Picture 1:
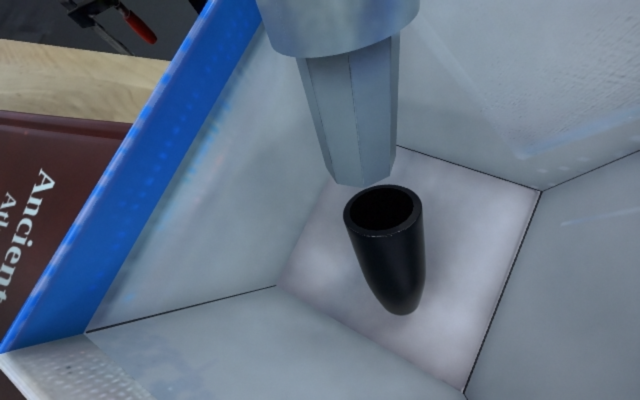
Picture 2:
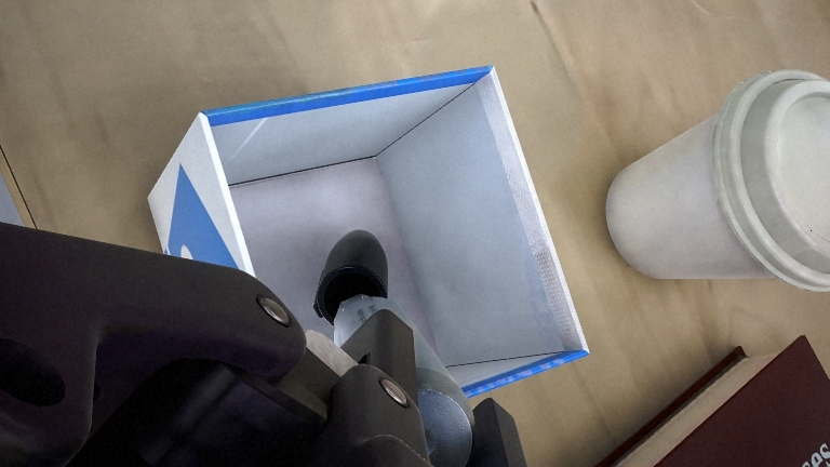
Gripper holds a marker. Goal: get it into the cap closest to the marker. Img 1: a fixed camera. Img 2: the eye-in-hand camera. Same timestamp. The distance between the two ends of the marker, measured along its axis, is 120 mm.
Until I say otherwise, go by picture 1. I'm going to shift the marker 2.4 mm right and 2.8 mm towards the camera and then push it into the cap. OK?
No. That move goes the wrong way. Tilt the marker's back end 5° left and 15° away from the camera, pivoting on its leading end. Move the marker 2.4 mm right and 2.8 mm away from the camera. Then push it straight in.
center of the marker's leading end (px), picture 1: (360, 161)
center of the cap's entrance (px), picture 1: (380, 207)
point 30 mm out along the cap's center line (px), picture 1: (358, 104)
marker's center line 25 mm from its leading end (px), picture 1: (345, 49)
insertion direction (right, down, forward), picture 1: [0.30, 0.76, 0.58]
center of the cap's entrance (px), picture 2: (352, 299)
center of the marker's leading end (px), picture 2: (361, 321)
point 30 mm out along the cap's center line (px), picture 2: (346, 340)
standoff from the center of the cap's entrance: 17.8 mm
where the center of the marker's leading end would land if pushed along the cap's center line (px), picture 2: (363, 298)
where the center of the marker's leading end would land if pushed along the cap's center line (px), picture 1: (373, 215)
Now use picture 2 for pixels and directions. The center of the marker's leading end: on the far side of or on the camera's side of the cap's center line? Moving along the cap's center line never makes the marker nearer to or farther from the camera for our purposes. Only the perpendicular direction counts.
camera's side
